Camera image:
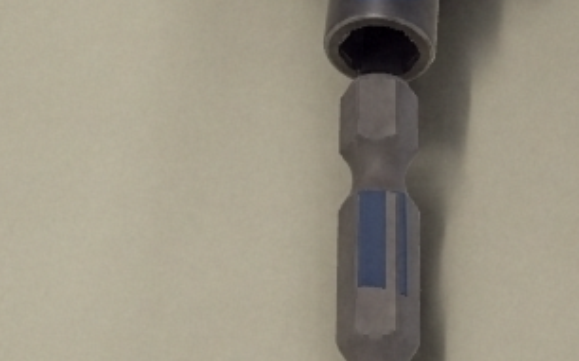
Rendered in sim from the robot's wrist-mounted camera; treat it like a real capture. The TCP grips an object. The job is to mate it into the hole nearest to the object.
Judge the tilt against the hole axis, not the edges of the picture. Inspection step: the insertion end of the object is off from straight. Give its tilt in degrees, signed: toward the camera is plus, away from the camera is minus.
5.3°
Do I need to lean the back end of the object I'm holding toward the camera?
Yes.
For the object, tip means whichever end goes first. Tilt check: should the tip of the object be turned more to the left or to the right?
right
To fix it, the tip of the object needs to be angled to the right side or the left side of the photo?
It needs to be angled to the right side.
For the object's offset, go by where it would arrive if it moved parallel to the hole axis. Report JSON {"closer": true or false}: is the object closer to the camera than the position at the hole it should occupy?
{"closer": false}
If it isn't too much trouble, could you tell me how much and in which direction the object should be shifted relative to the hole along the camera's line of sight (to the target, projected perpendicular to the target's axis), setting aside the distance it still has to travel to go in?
1.8 mm toward the camera
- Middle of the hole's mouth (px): [379, 52]
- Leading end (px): [378, 88]
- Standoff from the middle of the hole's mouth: 2.7 mm
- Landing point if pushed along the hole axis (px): [380, 64]
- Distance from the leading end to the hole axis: 1.8 mm
